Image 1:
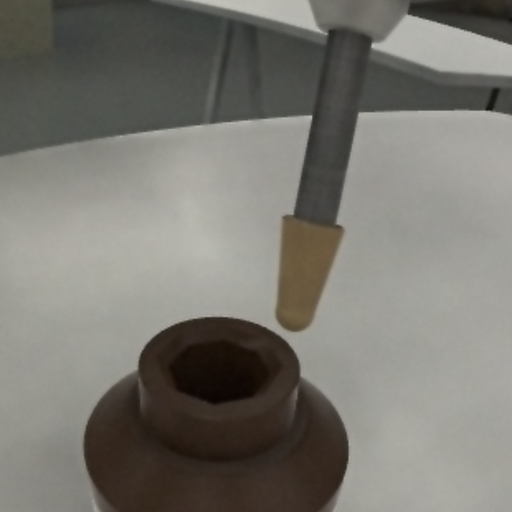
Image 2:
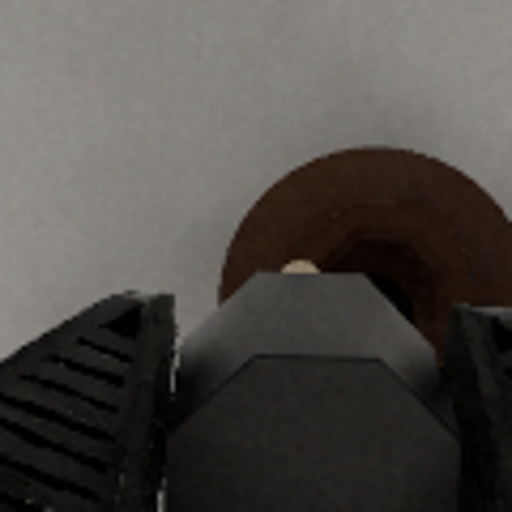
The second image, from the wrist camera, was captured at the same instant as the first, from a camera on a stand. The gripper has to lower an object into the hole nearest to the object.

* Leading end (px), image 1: (291, 330)
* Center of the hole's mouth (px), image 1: (219, 361)
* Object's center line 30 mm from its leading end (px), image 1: (342, 80)
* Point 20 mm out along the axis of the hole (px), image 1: (224, 227)
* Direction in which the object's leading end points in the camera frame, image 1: [-0.17, 0.91, 0.37]
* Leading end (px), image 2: (300, 276)
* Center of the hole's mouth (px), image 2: (382, 293)
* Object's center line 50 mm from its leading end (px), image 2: (307, 416)
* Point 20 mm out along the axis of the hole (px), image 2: (392, 278)
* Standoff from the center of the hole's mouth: 9.3 mm
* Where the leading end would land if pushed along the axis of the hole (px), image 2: (299, 284)
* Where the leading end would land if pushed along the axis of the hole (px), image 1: (283, 389)

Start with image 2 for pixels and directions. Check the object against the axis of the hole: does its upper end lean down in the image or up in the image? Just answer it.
Down

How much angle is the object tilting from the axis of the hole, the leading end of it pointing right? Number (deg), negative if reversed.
-1

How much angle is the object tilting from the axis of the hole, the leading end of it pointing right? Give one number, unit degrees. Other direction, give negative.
-1

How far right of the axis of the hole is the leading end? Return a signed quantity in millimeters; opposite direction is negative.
-9.8

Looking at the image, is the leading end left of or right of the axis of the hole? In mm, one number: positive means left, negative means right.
+9.8

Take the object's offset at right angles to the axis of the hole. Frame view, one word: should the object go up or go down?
down

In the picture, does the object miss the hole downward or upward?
It misses upward in the picture.

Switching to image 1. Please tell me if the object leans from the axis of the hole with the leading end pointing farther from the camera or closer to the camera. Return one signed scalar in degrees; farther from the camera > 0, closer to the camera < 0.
-18

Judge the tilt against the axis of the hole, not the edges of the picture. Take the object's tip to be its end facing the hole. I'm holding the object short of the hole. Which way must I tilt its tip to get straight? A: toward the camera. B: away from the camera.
B
